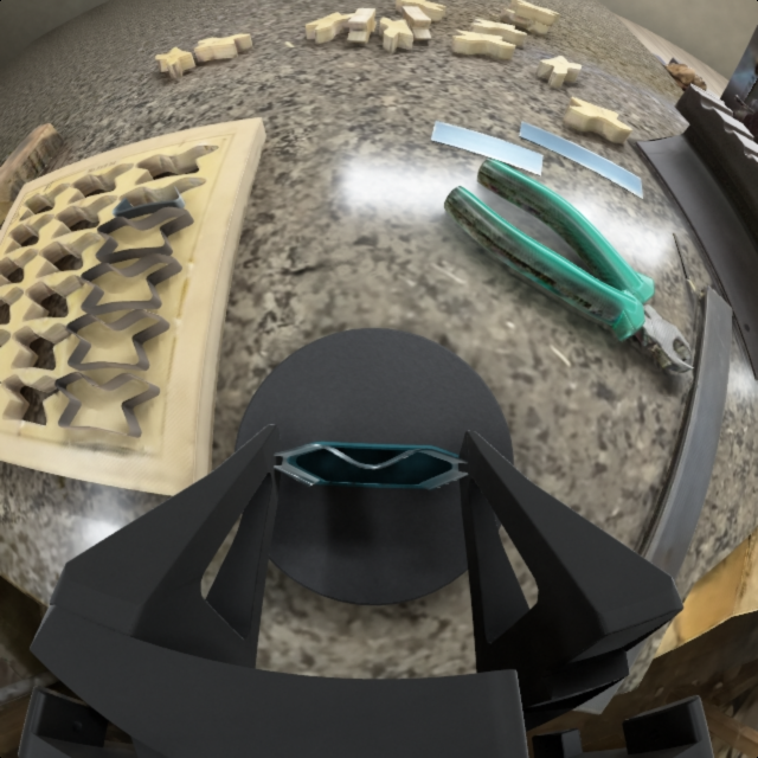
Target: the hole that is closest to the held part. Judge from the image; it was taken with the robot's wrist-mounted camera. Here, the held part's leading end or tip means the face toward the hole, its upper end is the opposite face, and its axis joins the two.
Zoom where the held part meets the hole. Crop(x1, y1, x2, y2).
crop(210, 310, 530, 630)
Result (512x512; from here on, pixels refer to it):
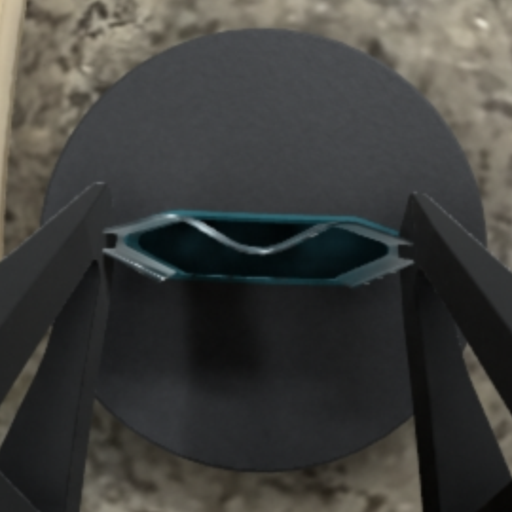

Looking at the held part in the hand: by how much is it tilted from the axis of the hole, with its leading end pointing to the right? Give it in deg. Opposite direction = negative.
0

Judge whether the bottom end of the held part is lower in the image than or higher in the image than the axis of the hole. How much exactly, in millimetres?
0.3 mm lower

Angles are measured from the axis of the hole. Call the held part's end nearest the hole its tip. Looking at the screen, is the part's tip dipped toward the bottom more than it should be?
No
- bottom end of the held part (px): (256, 249)
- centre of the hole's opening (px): (263, 248)
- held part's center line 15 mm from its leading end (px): (257, 251)
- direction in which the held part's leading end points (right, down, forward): [-0.03, 0.21, 0.98]

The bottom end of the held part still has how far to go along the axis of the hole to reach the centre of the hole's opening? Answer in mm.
Unclear from nearly end-on: probably 0 to 6 mm. A look from the side would help.
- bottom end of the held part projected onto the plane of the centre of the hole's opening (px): (256, 249)
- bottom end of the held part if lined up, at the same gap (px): (263, 248)
